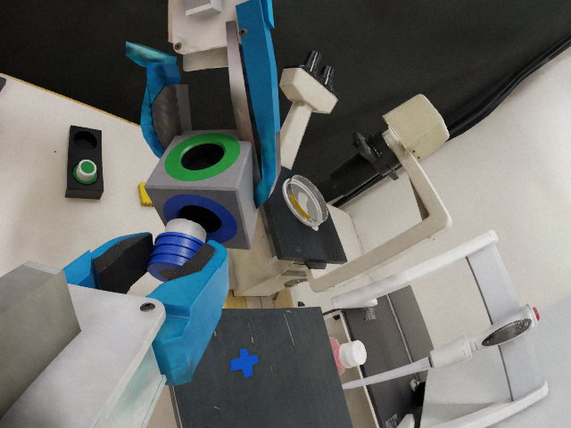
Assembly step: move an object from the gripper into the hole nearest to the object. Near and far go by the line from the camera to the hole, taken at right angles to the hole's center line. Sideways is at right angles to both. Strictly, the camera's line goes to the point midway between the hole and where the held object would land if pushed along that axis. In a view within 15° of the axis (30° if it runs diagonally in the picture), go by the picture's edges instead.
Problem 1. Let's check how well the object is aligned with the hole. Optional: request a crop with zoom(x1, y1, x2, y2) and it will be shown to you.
zoom(150, 180, 250, 280)
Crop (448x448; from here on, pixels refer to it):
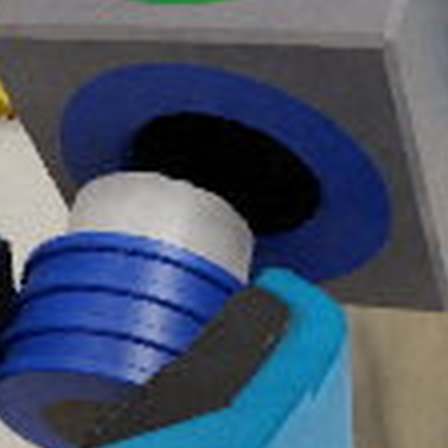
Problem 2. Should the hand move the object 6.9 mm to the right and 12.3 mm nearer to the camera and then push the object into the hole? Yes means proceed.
No. Swing the object's back end 4.8° to the left, pivoting on its leading end. Then make that move, and guide it straight in.
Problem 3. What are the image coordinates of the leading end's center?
(164, 223)
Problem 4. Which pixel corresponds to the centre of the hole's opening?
(221, 185)
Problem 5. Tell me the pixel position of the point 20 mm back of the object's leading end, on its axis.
(138, 326)
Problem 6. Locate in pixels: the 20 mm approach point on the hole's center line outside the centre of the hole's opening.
(186, 285)
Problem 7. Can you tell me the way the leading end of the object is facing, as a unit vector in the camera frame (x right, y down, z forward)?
[0.02, -0.80, 0.60]
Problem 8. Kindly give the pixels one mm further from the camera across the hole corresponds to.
3.4
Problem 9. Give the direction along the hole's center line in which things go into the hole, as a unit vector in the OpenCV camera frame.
[0.09, -0.76, 0.64]
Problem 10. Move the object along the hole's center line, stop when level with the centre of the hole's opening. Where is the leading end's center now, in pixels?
(169, 208)
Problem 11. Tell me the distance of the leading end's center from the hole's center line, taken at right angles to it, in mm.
14.0 mm
